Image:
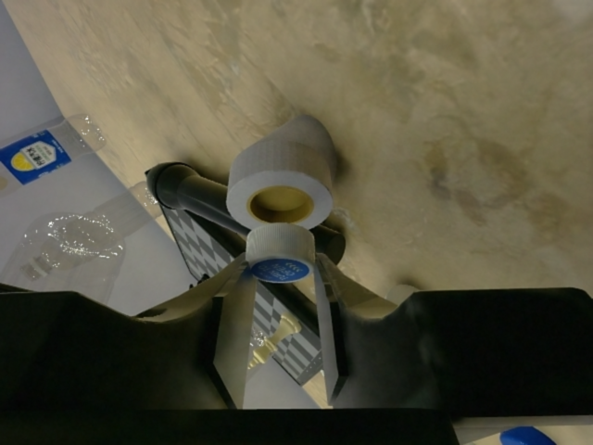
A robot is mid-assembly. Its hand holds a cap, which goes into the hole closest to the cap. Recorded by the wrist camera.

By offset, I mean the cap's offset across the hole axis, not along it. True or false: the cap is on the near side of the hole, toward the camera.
True
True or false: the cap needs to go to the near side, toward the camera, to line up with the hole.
False
